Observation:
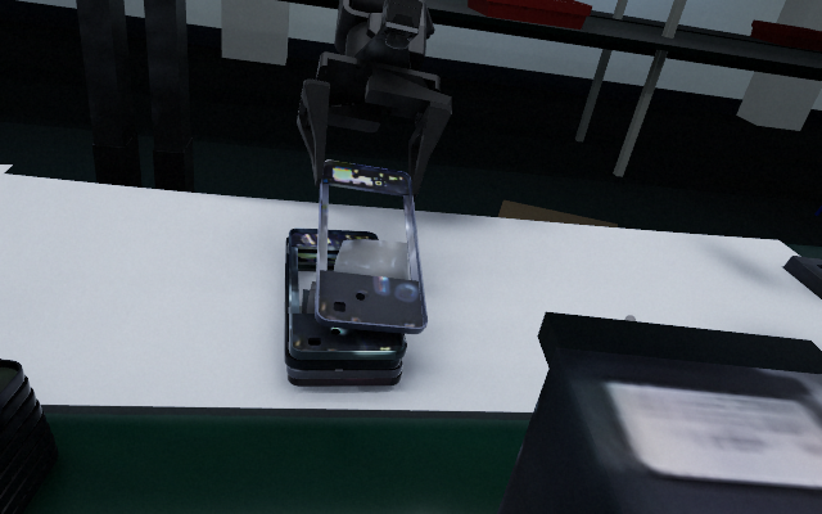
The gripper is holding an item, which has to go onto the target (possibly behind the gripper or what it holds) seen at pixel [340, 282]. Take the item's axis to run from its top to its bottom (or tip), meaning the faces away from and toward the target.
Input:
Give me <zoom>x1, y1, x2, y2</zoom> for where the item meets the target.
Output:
<zoom>220, 80, 540, 400</zoom>
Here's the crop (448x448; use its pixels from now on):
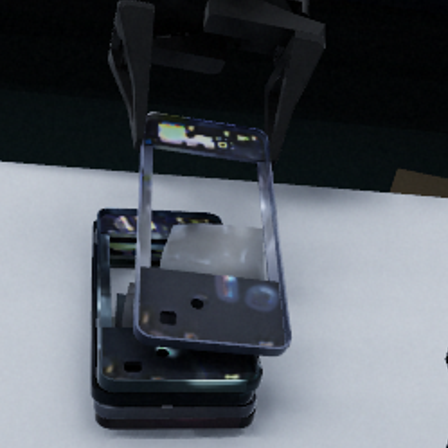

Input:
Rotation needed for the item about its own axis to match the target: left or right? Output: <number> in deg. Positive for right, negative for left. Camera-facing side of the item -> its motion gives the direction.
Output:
2.3

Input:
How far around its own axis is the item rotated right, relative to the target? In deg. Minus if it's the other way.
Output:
-2.3

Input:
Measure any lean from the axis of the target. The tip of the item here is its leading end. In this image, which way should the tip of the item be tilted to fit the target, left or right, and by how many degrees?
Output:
Right, 6.2 degrees

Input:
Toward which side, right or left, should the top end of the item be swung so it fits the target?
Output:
left

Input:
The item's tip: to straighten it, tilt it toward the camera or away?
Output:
Toward, by 16.9°.

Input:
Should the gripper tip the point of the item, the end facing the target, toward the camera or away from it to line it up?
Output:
Toward the camera

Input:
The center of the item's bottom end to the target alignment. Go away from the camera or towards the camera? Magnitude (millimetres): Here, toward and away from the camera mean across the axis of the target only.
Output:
Towards, 18 mm

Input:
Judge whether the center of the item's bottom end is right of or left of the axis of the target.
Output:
Right

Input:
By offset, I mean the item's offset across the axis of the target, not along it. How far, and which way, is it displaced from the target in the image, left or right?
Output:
17 mm right

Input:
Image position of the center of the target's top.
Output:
[169, 283]

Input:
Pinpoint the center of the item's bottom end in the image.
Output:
[207, 227]

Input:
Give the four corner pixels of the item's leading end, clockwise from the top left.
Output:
[141, 119], [264, 138], [289, 359], [132, 345]

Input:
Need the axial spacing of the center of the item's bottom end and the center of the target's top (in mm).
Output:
28 mm

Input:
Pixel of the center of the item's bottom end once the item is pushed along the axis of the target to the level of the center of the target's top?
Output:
[202, 269]
